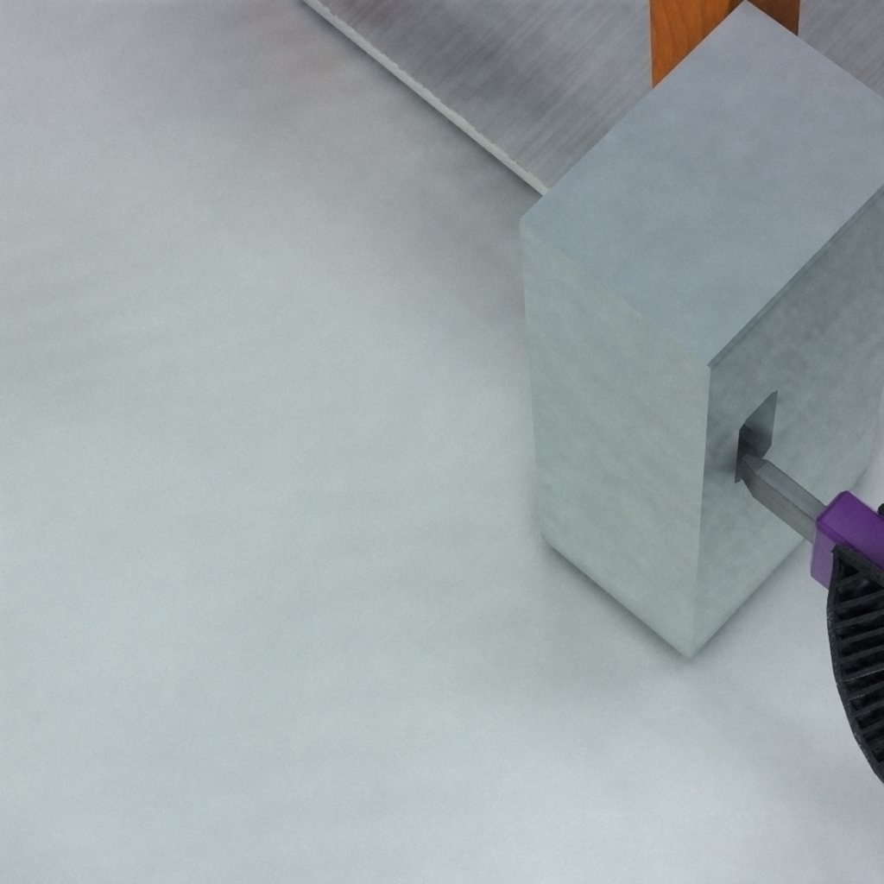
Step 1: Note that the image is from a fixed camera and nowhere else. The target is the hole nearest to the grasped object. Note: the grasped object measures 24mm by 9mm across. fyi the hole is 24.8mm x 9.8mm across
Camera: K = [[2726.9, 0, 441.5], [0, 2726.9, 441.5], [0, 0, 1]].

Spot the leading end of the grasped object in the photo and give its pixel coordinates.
[742, 464]

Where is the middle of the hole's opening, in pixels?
[755, 437]

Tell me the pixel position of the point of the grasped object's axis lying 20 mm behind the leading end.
[834, 537]

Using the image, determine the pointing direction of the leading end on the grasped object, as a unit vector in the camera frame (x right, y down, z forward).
[-0.73, -0.60, 0.33]

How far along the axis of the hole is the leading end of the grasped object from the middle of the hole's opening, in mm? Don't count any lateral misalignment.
1 mm

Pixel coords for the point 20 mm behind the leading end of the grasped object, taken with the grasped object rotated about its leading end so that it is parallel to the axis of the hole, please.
[834, 536]

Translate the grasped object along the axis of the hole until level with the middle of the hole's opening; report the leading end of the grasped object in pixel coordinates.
[739, 462]

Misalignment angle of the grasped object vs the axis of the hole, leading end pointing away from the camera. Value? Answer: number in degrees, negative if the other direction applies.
0

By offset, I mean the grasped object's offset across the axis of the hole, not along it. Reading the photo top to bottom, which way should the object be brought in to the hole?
Toward the top

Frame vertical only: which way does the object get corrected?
Toward the top

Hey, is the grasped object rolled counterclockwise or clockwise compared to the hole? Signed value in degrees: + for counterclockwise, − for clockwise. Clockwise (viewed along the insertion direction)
1

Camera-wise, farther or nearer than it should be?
Farther

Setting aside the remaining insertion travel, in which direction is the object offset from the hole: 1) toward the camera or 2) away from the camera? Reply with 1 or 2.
2

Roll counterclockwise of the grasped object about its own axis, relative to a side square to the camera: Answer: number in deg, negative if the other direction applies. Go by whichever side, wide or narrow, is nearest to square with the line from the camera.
-19
